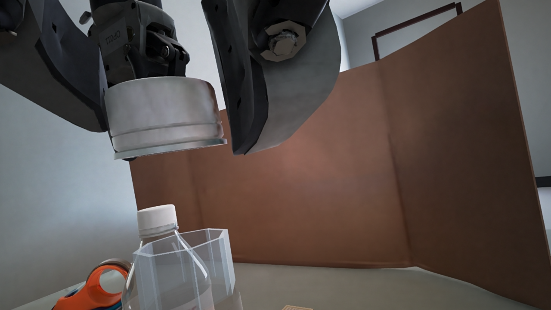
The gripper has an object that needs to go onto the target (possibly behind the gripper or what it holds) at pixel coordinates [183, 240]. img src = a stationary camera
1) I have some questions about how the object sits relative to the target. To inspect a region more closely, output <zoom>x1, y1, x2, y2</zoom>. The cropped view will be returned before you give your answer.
<zoom>0, 30, 280, 310</zoom>
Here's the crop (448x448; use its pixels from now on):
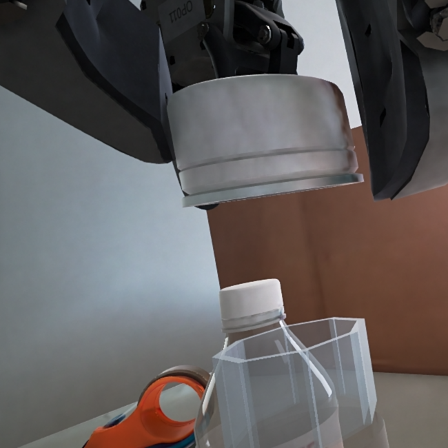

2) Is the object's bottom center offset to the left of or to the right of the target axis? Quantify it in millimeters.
right, 1.1 mm

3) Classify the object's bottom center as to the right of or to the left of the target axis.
right

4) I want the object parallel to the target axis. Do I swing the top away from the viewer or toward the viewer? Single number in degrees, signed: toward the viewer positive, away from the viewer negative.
-5

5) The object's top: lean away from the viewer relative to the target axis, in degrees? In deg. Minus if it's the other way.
-5

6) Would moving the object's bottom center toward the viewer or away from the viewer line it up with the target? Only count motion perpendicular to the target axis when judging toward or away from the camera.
toward
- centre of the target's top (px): (293, 336)
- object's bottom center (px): (278, 193)
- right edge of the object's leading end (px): (362, 181)
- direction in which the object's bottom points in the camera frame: [0.14, 0.99, 0.05]
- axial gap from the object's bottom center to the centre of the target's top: 27.3 mm
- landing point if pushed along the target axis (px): (299, 332)
